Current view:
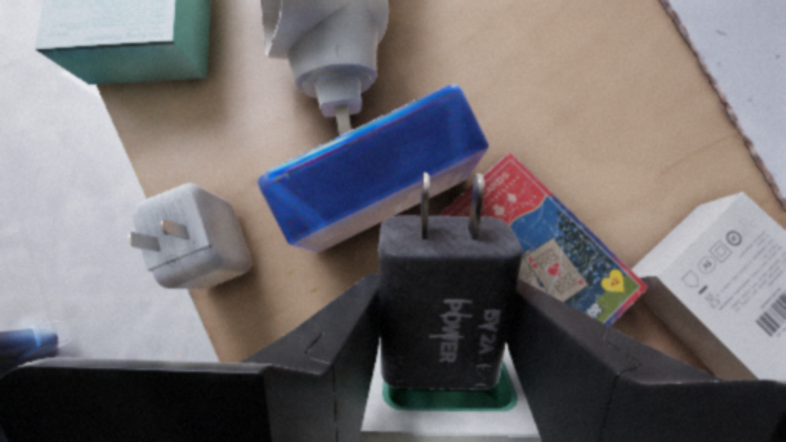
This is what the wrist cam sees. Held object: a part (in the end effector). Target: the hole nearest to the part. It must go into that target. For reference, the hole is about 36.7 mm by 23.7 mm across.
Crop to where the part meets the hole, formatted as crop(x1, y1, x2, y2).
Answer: crop(220, 22, 640, 442)
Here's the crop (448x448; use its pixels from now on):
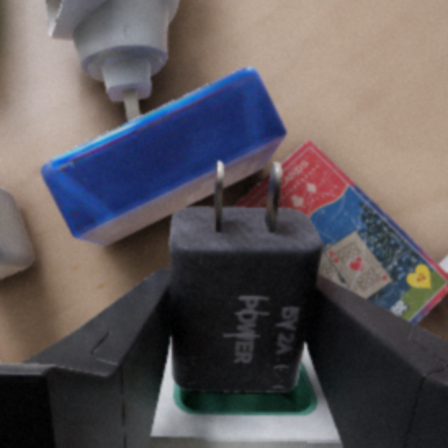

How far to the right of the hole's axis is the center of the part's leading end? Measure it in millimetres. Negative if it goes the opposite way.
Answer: -3.0

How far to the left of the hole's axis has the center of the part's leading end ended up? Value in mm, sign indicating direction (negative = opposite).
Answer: 3.0

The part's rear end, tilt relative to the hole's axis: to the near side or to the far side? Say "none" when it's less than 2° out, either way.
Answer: Near side

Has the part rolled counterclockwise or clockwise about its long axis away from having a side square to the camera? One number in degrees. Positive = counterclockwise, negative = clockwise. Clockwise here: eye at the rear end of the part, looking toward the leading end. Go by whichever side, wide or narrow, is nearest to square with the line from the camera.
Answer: 9

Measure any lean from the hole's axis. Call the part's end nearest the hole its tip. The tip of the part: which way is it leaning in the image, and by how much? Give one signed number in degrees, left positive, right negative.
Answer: 2°

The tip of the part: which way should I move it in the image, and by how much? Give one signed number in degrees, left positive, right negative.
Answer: -2°

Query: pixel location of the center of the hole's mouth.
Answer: (242, 379)

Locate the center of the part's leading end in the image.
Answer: (232, 361)

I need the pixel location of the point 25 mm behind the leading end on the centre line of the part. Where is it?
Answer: (237, 293)

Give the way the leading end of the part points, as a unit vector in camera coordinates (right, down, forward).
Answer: [0.00, 0.89, 0.45]

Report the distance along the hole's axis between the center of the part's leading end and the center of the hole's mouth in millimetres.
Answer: 5.3 mm

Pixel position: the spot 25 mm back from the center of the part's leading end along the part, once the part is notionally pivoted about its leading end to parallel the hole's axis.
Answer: (234, 286)

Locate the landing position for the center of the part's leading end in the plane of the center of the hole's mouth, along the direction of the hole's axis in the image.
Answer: (231, 376)
